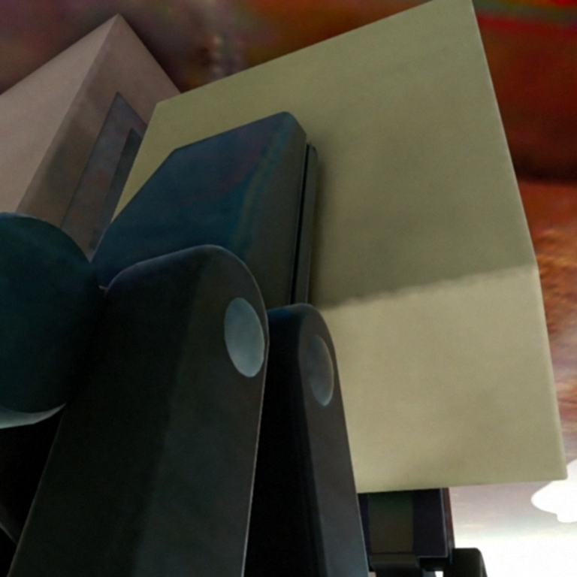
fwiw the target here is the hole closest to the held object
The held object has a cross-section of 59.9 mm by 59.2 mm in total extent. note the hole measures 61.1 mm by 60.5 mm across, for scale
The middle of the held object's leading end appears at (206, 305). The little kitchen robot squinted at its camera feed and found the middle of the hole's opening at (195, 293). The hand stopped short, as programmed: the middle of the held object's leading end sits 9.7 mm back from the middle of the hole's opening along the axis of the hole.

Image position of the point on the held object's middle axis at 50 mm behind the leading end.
(455, 254)
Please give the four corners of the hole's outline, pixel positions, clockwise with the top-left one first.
(131, 125), (265, 280), (261, 466), (62, 318)
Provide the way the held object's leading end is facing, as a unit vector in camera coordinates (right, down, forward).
[-0.91, 0.19, 0.37]
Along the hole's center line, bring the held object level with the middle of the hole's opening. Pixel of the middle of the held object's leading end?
(168, 321)
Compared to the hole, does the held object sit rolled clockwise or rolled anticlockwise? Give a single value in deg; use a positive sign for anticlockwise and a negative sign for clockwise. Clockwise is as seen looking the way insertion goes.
+3
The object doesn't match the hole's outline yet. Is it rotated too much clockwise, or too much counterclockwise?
It's rotated too much counterclockwise.
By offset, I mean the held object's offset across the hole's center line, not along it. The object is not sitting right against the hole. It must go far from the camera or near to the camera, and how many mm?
Far from the camera, by 15 mm.
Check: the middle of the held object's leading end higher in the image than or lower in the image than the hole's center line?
Lower
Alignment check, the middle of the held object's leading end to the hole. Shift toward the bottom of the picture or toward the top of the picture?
Up
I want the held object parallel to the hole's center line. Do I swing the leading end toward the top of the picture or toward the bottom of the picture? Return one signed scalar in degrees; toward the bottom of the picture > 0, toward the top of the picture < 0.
+10
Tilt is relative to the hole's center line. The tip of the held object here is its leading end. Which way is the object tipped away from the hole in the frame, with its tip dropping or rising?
rising
